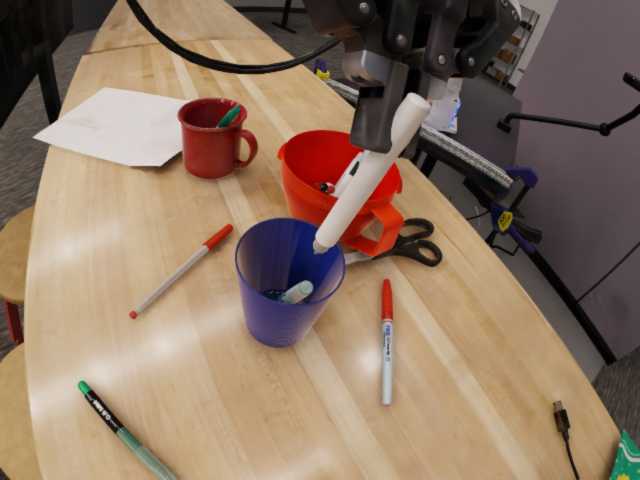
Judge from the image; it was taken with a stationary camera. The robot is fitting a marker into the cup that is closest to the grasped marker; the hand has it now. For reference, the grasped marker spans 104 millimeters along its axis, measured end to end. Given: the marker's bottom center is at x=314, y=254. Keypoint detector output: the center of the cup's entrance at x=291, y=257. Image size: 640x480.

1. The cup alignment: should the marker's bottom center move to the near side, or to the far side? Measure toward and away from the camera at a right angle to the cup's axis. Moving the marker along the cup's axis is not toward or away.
far side
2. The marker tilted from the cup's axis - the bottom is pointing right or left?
left
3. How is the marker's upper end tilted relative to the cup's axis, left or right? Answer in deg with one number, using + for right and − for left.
11
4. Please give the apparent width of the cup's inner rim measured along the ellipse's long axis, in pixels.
108 px
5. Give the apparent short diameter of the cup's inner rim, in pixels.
83 px
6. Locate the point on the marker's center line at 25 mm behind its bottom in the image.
x=333, y=227
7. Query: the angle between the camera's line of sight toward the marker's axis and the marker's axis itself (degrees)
42 deg
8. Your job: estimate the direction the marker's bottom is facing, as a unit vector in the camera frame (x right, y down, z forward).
[-0.39, 0.58, 0.72]
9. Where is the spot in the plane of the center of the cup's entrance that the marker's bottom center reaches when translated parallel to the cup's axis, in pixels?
x=301, y=295
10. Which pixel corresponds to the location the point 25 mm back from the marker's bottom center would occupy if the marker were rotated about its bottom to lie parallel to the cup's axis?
x=324, y=223
